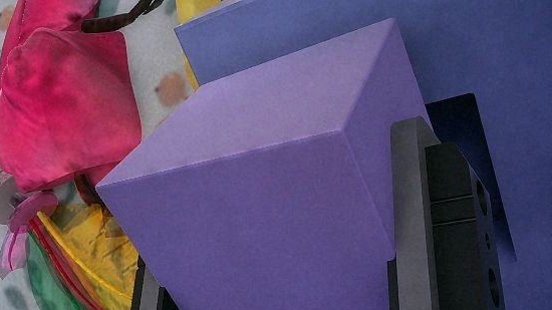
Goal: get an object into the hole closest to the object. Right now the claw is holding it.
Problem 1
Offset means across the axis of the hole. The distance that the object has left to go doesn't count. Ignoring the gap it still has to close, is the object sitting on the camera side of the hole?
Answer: Yes
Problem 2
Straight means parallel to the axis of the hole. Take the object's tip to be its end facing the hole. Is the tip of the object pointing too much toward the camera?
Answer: Yes
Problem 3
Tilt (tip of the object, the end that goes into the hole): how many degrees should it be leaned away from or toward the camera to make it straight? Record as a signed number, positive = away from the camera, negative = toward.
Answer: 6°
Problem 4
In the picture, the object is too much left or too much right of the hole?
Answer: Too much left
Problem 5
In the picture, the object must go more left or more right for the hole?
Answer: More right
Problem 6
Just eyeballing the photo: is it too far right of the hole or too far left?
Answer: It's too far left.
